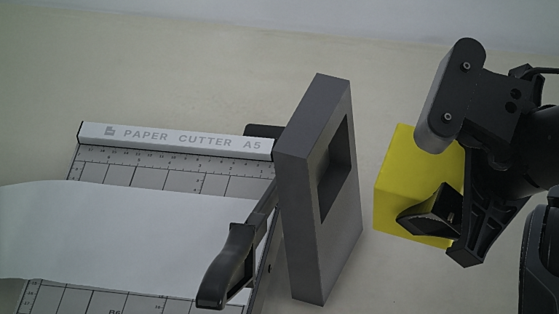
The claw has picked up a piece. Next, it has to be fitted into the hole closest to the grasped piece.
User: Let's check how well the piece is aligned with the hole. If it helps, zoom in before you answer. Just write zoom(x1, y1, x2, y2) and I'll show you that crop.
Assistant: zoom(260, 60, 480, 280)
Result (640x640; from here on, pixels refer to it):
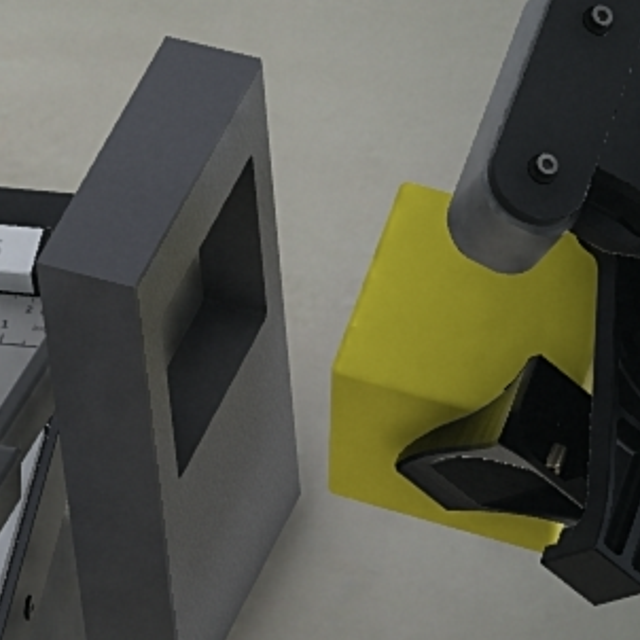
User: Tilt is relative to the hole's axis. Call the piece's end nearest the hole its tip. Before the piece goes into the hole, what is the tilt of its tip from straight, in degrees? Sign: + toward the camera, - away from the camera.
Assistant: +8.1°
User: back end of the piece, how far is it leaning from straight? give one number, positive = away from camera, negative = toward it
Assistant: +8.1°
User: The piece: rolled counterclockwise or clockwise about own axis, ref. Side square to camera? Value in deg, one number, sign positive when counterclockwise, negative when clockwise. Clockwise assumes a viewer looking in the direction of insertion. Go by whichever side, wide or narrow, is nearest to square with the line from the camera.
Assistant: -31.5
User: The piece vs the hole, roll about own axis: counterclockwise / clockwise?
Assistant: Counterclockwise
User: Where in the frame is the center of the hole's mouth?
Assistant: (215,317)
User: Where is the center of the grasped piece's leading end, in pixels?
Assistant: (363,336)
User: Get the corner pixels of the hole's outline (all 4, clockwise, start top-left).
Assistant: (252,151), (267,315), (178,482), (160,318)
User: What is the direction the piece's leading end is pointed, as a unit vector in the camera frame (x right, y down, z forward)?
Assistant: [-0.95, -0.26, 0.19]
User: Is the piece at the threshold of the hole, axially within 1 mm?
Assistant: No
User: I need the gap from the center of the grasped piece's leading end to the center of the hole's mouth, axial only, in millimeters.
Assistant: 40.9 mm
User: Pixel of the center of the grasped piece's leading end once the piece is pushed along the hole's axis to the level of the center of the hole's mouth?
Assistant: (215,299)
